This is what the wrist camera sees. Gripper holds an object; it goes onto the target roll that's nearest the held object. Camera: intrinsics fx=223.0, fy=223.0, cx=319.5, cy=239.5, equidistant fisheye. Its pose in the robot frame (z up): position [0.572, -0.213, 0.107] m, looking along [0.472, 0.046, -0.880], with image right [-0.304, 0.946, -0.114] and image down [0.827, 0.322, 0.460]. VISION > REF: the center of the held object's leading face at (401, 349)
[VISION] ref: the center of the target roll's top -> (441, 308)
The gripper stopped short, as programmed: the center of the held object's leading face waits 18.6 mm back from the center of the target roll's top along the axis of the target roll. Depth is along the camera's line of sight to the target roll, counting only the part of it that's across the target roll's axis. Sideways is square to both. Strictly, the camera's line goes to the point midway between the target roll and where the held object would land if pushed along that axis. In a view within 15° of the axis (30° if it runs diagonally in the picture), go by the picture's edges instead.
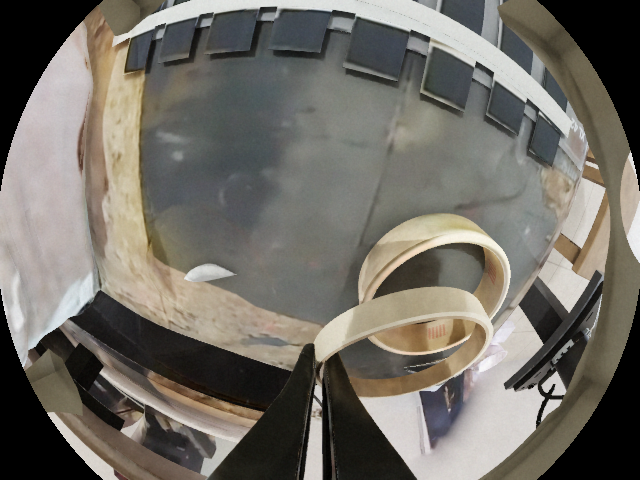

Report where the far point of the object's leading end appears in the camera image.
(414, 375)
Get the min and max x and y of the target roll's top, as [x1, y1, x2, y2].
[359, 233, 509, 355]
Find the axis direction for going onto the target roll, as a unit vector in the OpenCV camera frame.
[0.11, -0.46, 0.88]
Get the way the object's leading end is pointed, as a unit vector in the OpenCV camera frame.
[0.04, -0.54, 0.84]
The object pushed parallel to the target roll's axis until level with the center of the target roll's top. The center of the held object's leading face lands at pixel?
(396, 321)
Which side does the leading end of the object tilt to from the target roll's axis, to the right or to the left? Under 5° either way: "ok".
ok
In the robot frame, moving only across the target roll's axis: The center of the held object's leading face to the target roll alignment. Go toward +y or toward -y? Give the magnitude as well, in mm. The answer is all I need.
+y, 19.6 mm
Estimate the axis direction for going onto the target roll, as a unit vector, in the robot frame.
[0.00, 0.00, -1.00]
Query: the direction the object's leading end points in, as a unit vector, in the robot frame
[-0.06, -0.10, -0.99]
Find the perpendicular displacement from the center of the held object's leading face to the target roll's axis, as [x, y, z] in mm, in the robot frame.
[-16.4, 19.6, 0.0]
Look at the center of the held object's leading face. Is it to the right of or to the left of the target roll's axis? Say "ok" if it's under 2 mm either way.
left
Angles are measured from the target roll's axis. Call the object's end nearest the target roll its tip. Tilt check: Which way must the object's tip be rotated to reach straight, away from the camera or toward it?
The tip must be rotated 6° away from the camera.
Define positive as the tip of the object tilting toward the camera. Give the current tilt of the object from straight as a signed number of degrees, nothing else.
6
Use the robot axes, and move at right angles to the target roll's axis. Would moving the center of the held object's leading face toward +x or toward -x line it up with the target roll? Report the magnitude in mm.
-x, 16.4 mm
